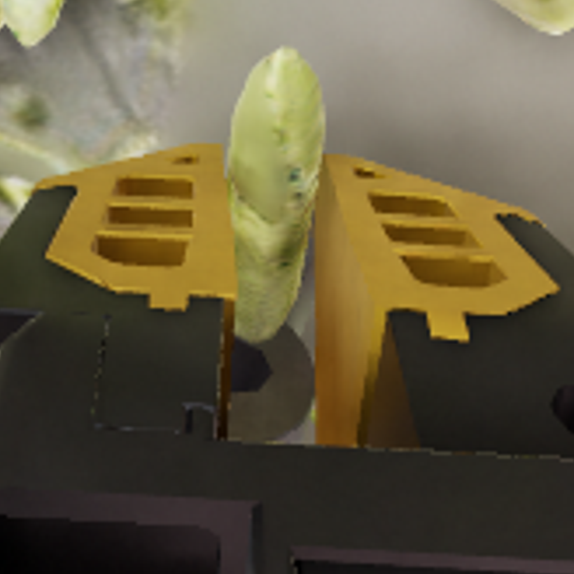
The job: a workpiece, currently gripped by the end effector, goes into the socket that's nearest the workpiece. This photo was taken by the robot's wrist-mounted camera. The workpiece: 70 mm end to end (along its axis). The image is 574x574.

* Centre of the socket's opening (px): (230, 364)
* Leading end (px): (251, 338)
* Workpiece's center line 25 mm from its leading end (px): (262, 251)
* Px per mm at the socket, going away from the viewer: 4.6
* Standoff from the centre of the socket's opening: 1.3 mm
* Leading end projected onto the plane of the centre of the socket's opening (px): (249, 343)
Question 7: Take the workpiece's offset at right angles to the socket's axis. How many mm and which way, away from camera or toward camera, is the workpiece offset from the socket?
5.7 mm away from the camera.
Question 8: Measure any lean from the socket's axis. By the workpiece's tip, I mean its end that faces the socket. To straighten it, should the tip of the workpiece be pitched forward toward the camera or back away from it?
The tip should be pitched forward toward the camera.
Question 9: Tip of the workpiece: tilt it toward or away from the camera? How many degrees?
Toward, 11°
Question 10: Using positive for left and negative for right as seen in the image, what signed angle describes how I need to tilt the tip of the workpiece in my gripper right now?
4°
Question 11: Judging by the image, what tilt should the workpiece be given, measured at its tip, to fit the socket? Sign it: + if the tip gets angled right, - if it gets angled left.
-4°
